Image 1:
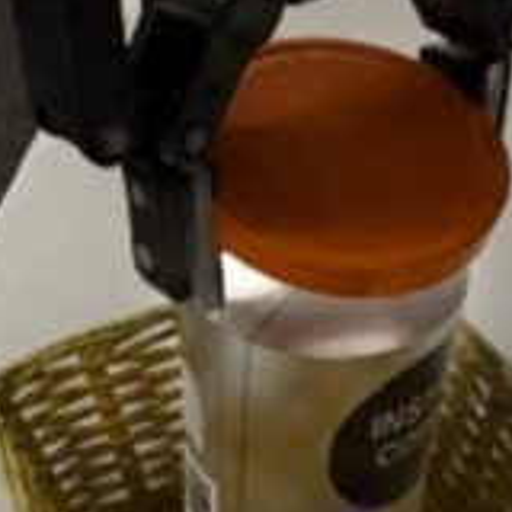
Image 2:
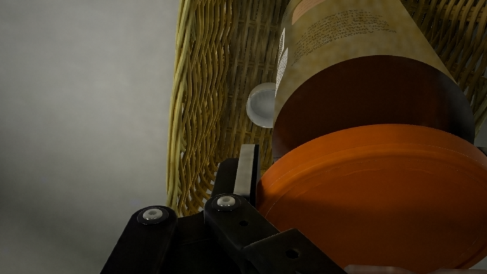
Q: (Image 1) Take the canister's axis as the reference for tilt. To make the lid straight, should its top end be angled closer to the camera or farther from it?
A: It should be angled farther from the camera.
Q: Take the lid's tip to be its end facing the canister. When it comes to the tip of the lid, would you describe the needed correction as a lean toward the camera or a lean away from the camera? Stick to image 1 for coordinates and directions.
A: Toward
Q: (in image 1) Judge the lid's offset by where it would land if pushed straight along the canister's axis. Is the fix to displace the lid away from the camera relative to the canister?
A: Yes
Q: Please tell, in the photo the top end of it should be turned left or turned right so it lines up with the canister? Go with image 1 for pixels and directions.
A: left
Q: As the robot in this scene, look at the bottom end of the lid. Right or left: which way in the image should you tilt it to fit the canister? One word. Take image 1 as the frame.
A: right
